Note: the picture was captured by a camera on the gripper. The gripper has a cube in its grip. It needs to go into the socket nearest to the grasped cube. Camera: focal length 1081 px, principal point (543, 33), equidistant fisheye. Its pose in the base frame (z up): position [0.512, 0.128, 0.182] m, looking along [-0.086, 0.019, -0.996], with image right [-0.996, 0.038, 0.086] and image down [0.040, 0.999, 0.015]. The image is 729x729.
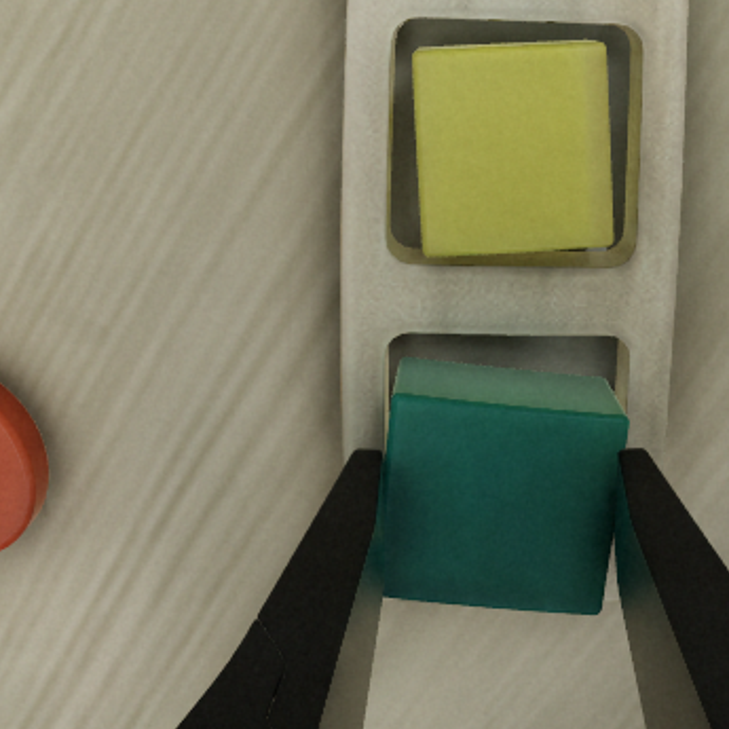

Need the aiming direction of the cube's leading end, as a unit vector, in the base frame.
[0.00, 0.09, -1.00]
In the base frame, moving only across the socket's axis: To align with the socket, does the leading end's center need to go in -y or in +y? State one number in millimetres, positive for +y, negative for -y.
-1.0
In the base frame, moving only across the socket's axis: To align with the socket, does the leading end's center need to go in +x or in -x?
-x
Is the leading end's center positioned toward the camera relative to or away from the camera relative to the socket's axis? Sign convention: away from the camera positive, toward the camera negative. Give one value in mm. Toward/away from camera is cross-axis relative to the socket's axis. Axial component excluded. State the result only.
0.8
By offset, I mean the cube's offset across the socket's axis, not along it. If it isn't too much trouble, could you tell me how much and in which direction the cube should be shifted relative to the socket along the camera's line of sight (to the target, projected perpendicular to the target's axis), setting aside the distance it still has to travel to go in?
0.8 mm toward the camera
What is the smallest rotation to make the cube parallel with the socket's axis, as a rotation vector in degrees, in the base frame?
[-5, 0, 0]
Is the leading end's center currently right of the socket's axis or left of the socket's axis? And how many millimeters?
Left, 2.2 mm
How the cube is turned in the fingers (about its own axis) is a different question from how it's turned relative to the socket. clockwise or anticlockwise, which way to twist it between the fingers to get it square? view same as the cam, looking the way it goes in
anticlockwise
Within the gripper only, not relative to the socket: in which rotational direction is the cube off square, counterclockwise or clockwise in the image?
Clockwise
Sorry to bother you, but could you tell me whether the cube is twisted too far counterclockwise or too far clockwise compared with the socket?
Clockwise
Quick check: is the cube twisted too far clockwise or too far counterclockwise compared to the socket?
clockwise
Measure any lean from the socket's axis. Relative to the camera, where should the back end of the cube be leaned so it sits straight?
Away from the camera
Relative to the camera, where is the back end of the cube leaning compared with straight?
Toward the camera
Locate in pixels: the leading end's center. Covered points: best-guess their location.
(493, 459)
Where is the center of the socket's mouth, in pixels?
(505, 446)
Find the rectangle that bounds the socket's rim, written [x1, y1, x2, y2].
[384, 331, 631, 547]
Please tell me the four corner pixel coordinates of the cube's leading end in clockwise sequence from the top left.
(400, 354), (607, 376), (582, 554), (381, 535)
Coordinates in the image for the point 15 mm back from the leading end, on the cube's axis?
(496, 489)
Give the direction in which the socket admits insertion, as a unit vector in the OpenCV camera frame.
[-0.09, -0.02, 1.00]
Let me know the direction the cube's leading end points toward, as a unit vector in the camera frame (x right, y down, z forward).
[-0.08, 0.07, 0.99]
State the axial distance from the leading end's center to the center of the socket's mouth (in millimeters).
2.9 mm
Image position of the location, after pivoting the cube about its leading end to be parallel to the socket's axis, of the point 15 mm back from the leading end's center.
(497, 497)
